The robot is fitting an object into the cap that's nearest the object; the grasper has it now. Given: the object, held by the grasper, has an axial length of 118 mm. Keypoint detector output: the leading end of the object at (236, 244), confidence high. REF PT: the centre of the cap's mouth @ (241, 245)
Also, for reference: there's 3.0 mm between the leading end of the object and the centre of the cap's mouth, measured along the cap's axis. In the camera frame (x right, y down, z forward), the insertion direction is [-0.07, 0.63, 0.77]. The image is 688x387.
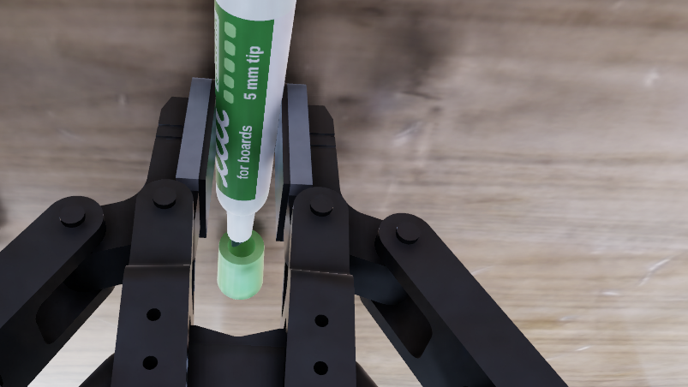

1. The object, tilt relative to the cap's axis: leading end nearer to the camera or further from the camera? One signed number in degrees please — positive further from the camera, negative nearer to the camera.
0

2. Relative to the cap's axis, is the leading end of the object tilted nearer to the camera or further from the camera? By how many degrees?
0°

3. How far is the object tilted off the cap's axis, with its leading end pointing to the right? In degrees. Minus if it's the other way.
-1

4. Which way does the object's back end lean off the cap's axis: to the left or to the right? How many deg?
right, 1°

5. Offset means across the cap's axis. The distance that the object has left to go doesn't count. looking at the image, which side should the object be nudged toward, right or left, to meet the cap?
right

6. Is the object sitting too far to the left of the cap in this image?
Yes

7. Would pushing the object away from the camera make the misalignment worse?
No

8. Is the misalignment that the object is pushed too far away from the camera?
No

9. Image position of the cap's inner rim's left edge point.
(227, 245)

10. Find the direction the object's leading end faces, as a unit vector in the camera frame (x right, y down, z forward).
[-0.09, 0.62, 0.78]

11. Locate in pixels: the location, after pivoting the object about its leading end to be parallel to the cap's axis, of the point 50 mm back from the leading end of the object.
(239, 145)

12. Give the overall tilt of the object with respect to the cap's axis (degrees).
1°
